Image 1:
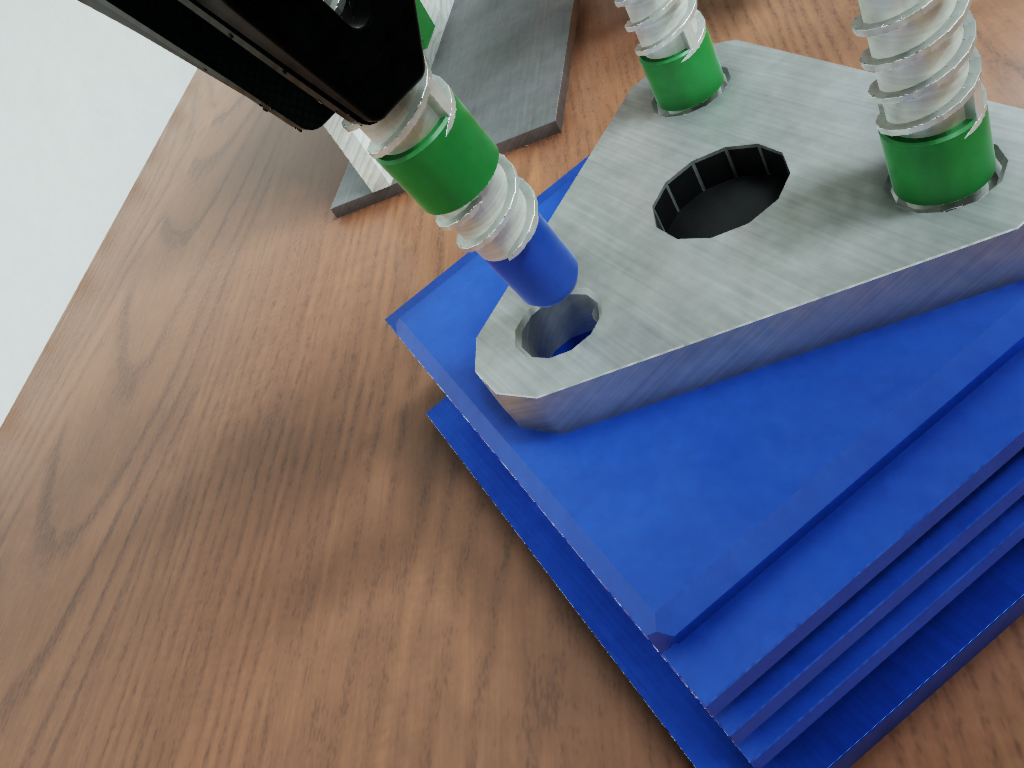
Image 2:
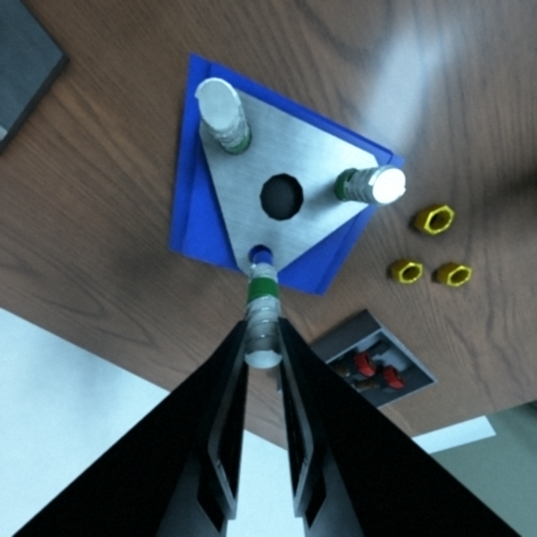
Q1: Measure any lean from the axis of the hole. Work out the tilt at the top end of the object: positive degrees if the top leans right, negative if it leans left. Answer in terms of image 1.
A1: -7.5°
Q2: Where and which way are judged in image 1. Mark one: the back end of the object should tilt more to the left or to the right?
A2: right
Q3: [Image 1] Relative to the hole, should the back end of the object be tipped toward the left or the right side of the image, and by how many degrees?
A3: Toward the right side, 7.5 degrees
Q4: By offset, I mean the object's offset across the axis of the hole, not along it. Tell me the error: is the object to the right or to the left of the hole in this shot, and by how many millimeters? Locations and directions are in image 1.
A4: To the right, 4 millimeters
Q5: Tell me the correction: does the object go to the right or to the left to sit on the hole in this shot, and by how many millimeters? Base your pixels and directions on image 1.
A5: To the left, 4 millimeters
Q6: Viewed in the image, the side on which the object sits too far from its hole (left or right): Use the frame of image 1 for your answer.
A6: Right
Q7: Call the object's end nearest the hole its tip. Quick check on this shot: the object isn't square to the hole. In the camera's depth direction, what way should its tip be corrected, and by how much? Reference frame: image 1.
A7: Toward the camera, 5.2°
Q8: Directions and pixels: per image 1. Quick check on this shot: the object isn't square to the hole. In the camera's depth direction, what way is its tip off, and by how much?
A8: Away from the camera, 5.2°
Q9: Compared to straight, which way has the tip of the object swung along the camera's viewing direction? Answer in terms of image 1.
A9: Away from the camera
